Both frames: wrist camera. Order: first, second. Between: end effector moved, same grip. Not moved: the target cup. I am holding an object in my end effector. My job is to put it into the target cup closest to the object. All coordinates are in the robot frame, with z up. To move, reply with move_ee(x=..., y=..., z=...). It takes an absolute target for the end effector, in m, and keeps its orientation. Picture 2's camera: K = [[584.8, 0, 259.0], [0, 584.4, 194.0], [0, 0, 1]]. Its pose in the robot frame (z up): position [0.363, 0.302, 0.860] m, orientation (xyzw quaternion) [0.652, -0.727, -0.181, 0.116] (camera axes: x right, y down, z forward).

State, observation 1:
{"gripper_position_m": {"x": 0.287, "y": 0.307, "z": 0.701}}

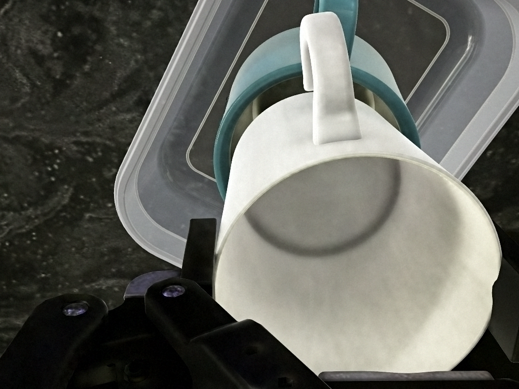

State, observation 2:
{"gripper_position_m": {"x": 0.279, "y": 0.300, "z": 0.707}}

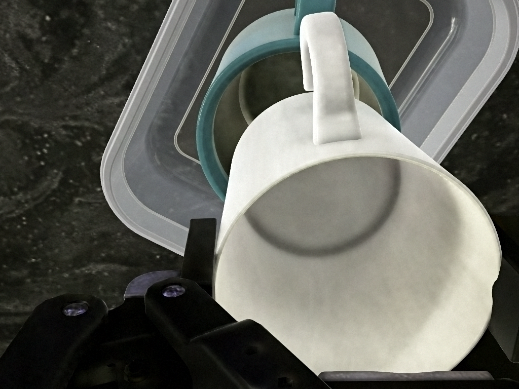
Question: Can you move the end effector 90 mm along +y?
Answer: move_ee(x=0.279, y=0.390, z=0.707)
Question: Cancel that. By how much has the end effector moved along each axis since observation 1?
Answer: {"x": -0.008, "y": -0.007, "z": 0.006}
